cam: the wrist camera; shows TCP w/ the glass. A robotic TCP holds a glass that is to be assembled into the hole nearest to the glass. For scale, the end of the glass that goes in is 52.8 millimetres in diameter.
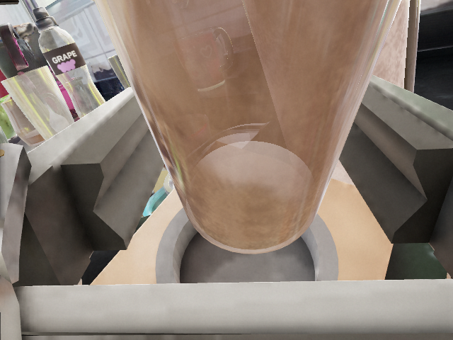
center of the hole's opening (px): (244, 250)
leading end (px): (250, 195)
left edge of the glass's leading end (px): (186, 199)
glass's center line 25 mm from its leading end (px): (249, 149)
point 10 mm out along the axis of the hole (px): (242, 236)
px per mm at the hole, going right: 2.7
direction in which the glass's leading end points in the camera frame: [0.07, 0.67, 0.74]
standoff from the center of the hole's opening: 10.4 mm
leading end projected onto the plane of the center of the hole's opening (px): (251, 211)
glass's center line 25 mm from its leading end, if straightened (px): (247, 148)

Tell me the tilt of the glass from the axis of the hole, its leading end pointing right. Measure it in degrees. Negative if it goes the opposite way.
-1

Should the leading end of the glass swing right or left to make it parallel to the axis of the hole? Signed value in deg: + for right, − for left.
1

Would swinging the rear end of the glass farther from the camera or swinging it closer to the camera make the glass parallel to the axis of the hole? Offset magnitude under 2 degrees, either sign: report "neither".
neither

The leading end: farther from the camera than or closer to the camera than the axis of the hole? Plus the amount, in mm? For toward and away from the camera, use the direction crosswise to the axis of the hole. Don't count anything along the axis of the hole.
17.9 mm farther

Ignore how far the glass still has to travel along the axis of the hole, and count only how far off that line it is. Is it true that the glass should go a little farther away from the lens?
No
